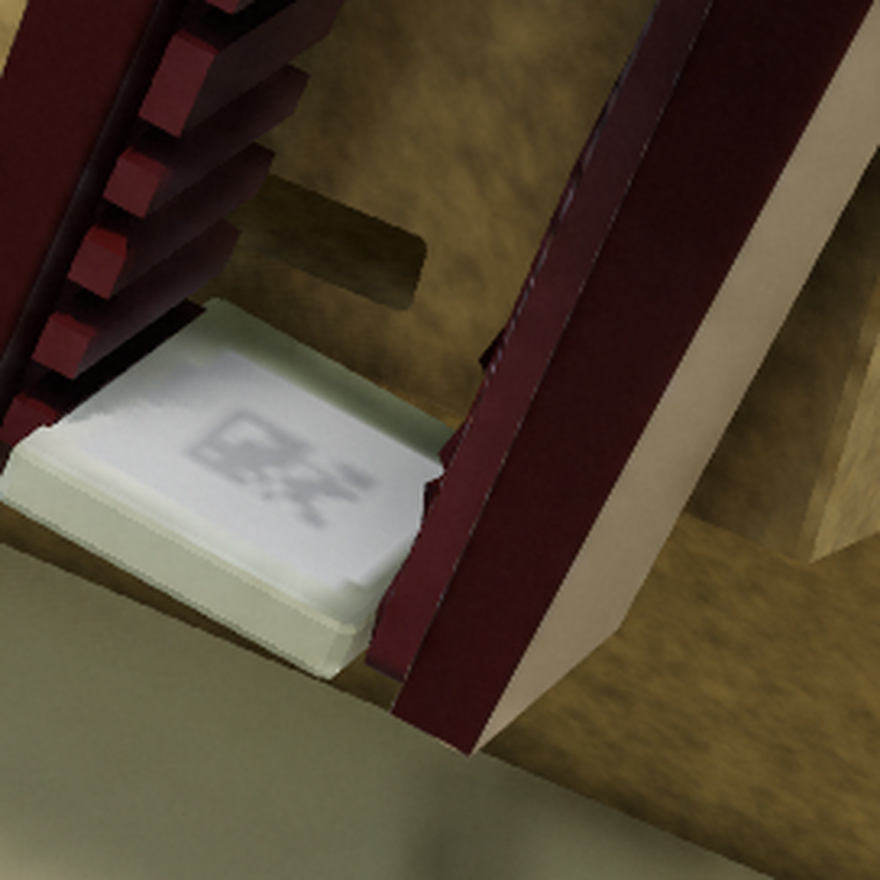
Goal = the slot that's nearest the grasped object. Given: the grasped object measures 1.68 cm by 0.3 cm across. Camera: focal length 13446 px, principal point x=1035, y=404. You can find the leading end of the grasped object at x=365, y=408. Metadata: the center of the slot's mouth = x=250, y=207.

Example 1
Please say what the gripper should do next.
Tilt the grasped object's rear end 6° toward the top of the picture and 4° further from the camera, pivoting on its leading end. Twist it 9° anticlockwise, as seen from its rear end. Shift the grasped object 10.2 mm toward the top of the picture and 5.8 mm further from the camera. Then slide it straight in.
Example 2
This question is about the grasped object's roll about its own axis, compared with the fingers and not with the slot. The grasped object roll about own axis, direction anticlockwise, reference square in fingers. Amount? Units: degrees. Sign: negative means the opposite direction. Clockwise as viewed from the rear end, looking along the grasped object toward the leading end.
-1
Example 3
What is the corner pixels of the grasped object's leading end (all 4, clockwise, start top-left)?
x=215, y=289, x=542, y=470, x=516, y=527, x=189, y=346
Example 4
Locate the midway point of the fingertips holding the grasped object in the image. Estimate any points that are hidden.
x=258, y=515
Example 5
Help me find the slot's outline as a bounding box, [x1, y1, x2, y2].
[73, 98, 430, 316]
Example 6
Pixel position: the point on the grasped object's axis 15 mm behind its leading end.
x=253, y=496
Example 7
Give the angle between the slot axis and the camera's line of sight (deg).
28
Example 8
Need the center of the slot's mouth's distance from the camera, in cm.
60.4 cm
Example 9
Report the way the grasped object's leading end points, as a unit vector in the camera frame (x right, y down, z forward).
[0.28, -0.25, 0.93]
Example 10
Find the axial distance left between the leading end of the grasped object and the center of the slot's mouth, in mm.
7.7
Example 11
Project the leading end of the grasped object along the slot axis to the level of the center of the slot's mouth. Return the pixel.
x=440, y=377
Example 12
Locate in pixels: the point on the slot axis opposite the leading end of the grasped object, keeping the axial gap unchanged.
x=174, y=235
